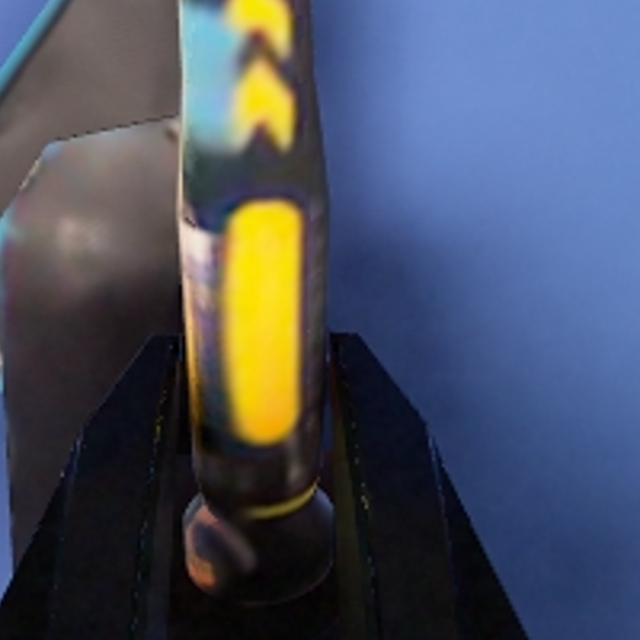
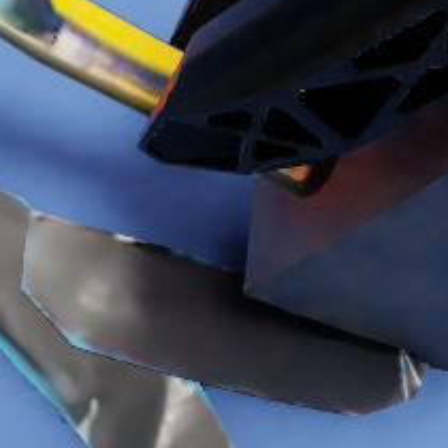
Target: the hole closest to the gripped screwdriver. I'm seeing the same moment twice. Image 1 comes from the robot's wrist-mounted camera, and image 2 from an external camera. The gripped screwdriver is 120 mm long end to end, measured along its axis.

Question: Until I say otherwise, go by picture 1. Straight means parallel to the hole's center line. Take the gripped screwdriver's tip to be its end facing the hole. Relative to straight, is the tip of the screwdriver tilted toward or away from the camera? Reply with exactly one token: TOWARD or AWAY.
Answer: TOWARD
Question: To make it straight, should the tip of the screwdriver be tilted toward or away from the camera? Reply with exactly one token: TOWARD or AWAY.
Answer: AWAY
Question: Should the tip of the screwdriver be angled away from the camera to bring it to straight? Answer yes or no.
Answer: yes
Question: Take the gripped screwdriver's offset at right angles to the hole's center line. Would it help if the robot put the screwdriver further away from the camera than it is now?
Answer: No
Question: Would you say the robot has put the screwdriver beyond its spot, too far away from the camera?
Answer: Yes
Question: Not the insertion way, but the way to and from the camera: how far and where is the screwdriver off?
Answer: 2.8 mm too far from the camera
